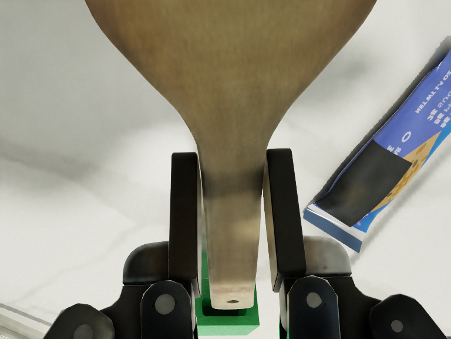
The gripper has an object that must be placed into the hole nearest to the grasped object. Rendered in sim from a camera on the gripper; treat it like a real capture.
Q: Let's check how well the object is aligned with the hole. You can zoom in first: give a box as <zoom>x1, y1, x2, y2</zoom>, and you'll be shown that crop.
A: <zoom>130, 149, 320, 339</zoom>
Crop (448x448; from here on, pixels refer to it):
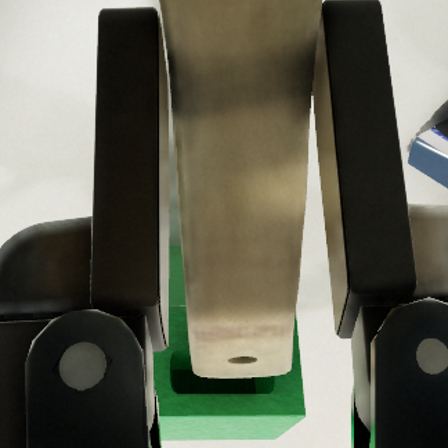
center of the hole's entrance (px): (222, 372)
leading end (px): (243, 362)
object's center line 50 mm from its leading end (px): (243, 304)
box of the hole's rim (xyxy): [169, 350, 275, 393]
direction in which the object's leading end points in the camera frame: [0.02, 0.51, 0.86]
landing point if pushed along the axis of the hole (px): (242, 363)
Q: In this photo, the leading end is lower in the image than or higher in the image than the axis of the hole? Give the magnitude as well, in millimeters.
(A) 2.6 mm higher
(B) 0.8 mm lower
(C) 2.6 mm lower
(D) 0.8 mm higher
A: A
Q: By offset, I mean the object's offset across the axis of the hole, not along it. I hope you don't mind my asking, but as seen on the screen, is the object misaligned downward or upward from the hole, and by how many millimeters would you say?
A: Upward, 2.6 mm
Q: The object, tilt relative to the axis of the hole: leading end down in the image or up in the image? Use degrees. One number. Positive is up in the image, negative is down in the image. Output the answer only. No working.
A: +1
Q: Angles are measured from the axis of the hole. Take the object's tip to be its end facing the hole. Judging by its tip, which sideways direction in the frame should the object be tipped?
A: Left
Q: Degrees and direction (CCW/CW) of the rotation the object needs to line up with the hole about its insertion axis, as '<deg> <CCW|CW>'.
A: 2 CCW
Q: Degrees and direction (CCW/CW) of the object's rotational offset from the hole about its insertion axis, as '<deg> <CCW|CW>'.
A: 2 CW
